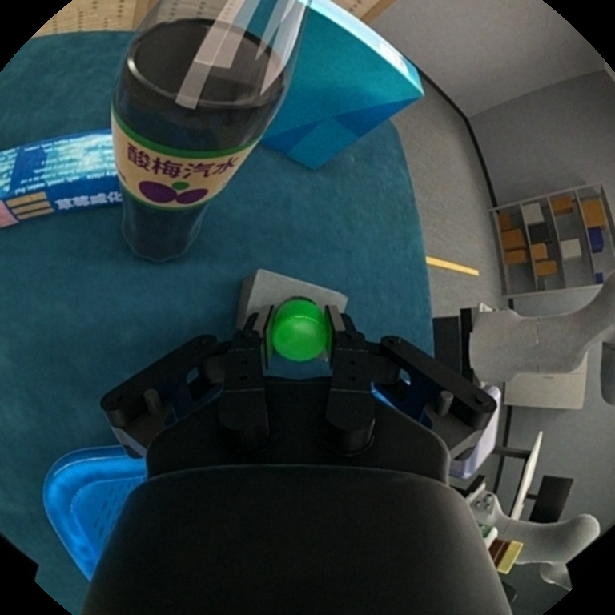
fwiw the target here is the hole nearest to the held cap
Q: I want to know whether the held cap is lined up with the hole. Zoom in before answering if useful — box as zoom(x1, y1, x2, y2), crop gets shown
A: zoom(240, 270, 340, 370)
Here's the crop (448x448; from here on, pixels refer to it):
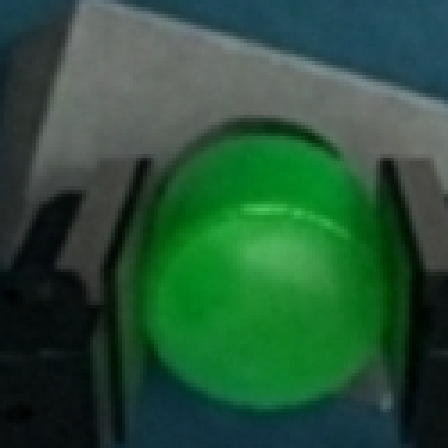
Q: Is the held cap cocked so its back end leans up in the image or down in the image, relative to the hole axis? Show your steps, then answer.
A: Leading end at (266, 238)
10 mm back along its center line: (265, 276)
If it were straight, that would be at (271, 256)
The difference has a component of 19.8 px down in the image
At about 7.53 px/mm, that's 19.8 / 7.53 = 2.6 mm
Its back end leans asin(2.6 / 10) = 15° that way, so its leading end points up in the image
So: down
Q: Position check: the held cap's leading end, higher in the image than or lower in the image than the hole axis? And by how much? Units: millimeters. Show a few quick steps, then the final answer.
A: Leading end at (266, 238), hole at (257, 222)
Gap along the axis ≈ 17.9 mm
Pushed straight in, it lands at (259, 211)
Its miss has a component of 10.5 px up in the image
Scale that way ≈ 6.48 px/mm
Offset = 10.5 / 6.48 = 1.6 mm
So: higher, 1.6 mm
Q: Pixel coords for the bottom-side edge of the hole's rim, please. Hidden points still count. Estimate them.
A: (258, 323)
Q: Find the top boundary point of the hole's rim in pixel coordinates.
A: (256, 116)
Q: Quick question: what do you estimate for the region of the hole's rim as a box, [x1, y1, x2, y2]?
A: [151, 116, 362, 323]
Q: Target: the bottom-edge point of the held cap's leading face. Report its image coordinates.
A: (268, 333)
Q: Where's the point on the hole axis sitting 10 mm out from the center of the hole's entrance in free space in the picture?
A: (261, 237)
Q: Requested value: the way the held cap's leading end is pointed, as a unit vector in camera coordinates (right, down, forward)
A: [-0.01, -0.43, 0.90]
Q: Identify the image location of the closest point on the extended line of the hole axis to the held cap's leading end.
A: (264, 250)
